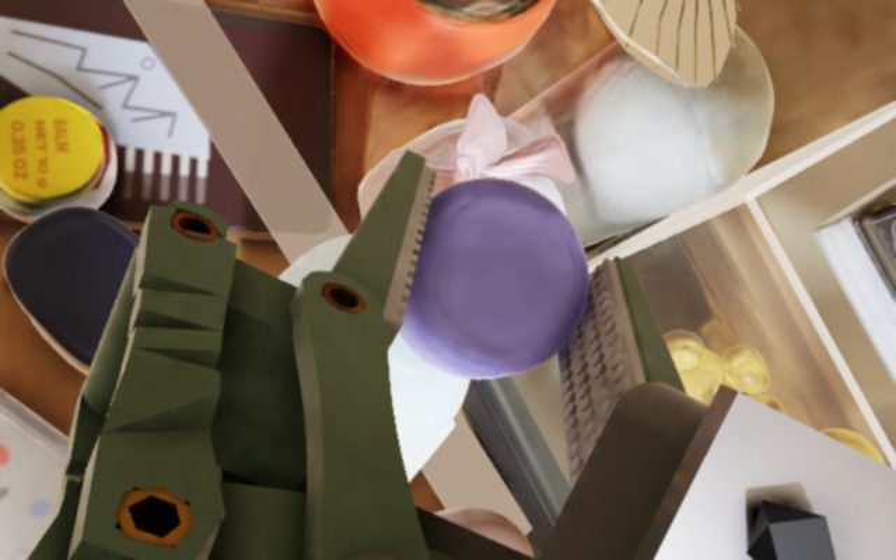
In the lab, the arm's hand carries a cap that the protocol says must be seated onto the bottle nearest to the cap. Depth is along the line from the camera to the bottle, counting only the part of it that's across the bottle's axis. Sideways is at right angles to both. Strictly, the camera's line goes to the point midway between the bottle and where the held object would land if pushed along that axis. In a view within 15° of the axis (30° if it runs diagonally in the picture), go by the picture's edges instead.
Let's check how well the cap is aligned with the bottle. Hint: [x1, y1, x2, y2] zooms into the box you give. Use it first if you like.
[220, 70, 610, 460]
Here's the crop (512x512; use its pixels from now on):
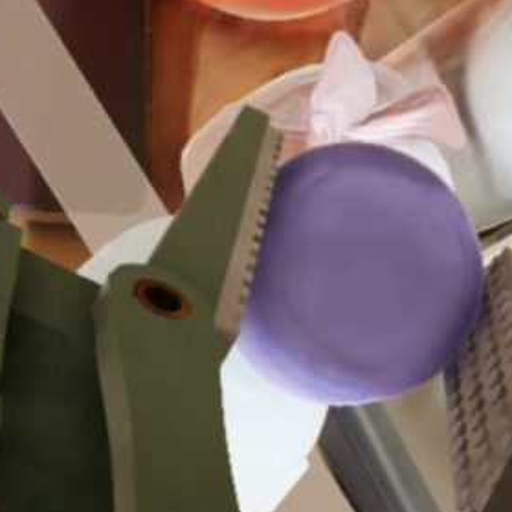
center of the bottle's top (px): [262, 322]
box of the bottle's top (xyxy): [166, 227, 353, 421]
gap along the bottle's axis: 0.029 m
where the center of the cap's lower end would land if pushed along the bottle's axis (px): [281, 313]
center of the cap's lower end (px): [338, 281]
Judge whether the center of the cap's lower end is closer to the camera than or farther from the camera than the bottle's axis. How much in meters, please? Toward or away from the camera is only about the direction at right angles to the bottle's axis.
0.004 m farther
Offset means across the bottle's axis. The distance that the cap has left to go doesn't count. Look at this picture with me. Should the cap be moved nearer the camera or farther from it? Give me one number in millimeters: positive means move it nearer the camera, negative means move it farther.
+4 mm
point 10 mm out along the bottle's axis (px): [279, 312]
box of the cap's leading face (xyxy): [216, 161, 452, 405]
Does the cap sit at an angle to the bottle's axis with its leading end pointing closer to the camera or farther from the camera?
farther
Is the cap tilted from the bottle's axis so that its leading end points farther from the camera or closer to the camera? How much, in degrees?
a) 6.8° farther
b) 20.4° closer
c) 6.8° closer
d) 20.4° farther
a
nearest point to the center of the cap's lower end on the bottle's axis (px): [317, 291]
